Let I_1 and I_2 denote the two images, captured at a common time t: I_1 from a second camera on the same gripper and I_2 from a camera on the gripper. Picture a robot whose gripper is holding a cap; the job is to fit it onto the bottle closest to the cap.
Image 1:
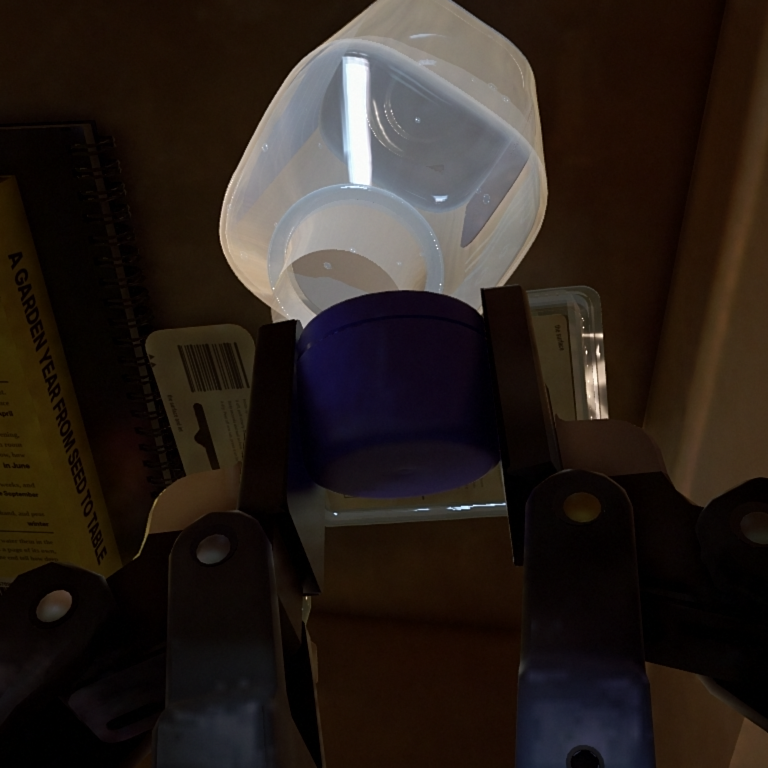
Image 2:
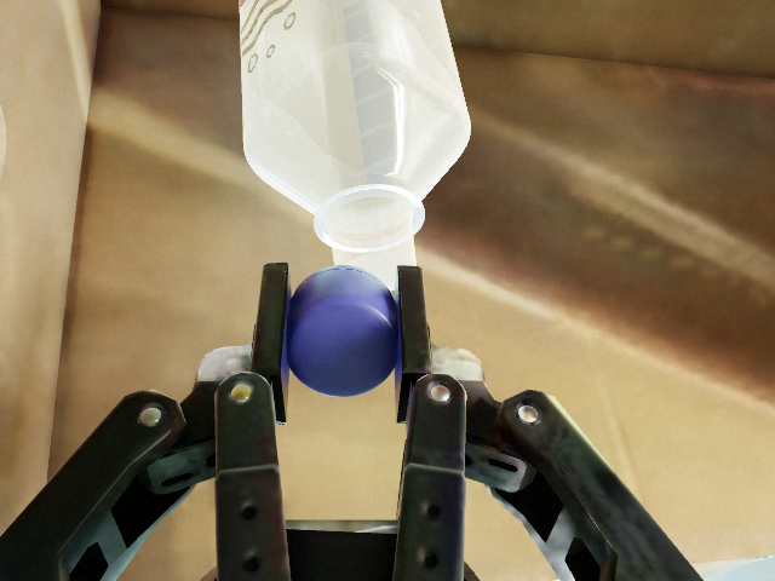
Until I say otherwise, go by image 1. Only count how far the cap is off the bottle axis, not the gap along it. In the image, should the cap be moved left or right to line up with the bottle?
Left
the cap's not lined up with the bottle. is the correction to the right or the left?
to the left
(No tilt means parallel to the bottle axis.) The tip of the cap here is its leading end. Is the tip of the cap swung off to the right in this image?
No.
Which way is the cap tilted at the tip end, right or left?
Left
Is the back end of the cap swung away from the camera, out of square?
Yes
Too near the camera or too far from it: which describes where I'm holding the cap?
Too near the camera.
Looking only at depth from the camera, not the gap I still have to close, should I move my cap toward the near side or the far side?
Toward the far side.
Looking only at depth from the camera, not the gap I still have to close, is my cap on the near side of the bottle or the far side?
It's on the near side.
